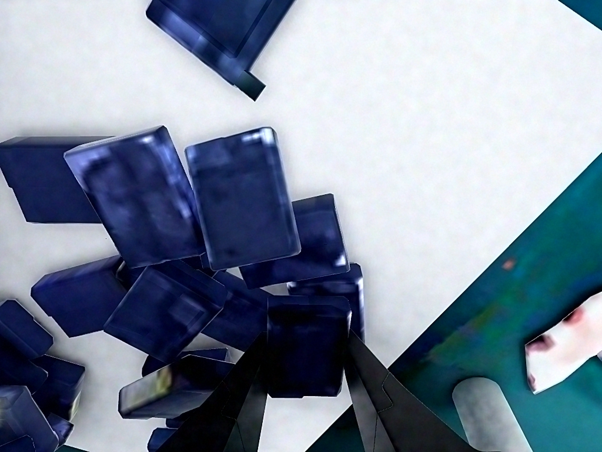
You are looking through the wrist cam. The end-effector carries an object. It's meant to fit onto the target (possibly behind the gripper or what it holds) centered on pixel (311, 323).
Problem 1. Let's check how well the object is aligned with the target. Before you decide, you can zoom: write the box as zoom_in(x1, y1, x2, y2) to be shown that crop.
zoom_in(230, 210, 400, 380)
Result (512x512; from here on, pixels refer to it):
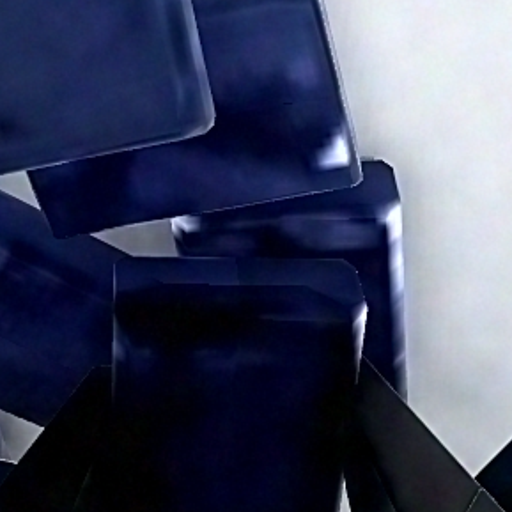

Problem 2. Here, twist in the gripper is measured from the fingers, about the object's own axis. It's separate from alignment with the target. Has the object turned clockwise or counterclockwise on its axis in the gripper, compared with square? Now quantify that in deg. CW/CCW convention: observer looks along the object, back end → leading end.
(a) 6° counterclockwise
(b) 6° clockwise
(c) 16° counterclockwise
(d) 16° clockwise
b

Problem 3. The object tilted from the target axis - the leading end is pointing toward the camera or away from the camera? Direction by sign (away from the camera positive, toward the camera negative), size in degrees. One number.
+5

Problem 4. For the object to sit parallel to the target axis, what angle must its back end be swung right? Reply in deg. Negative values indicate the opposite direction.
-5

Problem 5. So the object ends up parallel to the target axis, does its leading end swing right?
yes

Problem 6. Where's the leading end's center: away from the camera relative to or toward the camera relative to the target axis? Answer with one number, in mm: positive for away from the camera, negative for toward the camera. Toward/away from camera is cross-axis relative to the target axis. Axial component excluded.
+1.9

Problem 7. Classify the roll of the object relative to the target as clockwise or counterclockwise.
clockwise

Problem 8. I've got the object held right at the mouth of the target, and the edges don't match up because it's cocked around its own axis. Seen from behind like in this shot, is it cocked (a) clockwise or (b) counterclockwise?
a
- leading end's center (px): (224, 381)
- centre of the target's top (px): (247, 341)
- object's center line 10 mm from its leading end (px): (228, 431)
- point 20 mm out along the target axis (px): (245, 448)
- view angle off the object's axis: 42°
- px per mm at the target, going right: 6.5
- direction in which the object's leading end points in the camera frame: [-0.05, -0.41, 0.91]
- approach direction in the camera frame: [0.04, -0.49, 0.87]
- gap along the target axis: 6.3 mm
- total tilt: 7°
